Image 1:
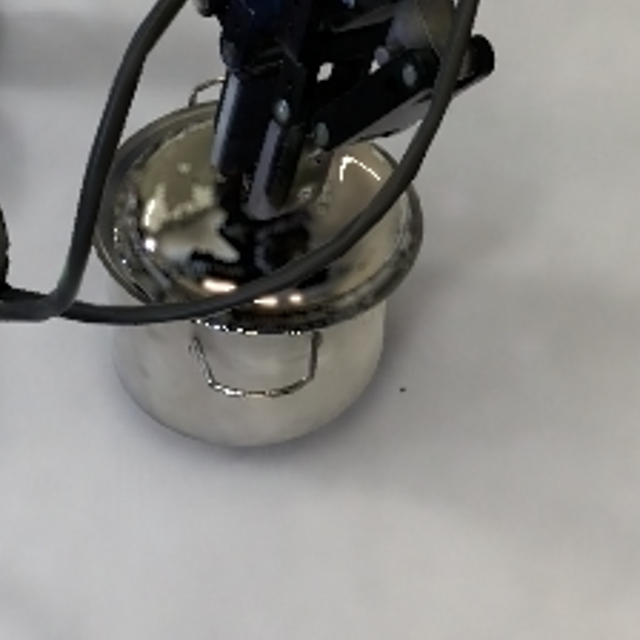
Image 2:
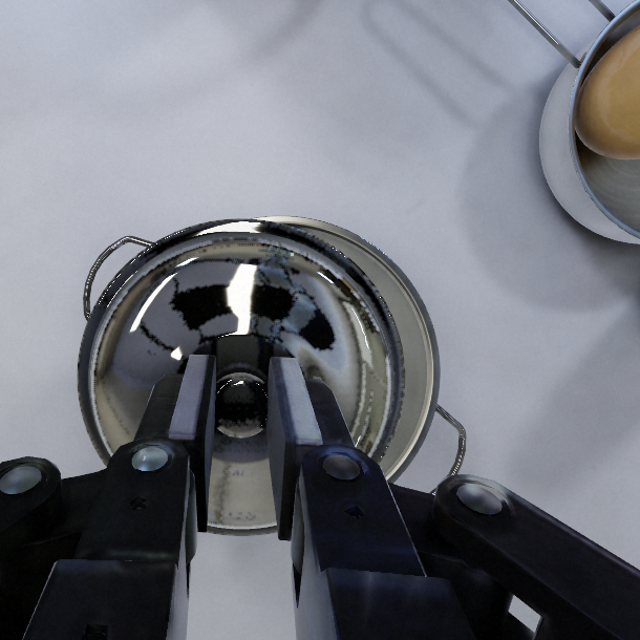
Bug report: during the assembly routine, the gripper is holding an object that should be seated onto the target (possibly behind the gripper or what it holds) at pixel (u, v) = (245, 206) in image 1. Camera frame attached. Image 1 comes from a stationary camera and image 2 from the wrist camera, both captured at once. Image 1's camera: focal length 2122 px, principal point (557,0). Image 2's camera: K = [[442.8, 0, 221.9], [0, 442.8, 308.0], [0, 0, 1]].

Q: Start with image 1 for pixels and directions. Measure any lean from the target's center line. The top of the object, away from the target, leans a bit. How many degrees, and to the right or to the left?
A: 3° to the right
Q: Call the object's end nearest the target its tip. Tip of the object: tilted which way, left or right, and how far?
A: 3° to the left
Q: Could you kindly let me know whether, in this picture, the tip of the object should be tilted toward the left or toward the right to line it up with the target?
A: The tip should be tilted toward the right.
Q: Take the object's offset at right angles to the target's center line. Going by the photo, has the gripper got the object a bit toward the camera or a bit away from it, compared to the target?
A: A bit toward the camera, 9.3 mm.
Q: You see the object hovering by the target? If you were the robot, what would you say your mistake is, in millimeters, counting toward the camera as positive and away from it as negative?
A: +9.3 mm
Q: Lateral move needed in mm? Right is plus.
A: -7.5 mm
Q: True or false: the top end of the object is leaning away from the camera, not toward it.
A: True
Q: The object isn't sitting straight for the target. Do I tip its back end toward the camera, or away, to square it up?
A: Toward
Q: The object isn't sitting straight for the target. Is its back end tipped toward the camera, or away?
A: Away
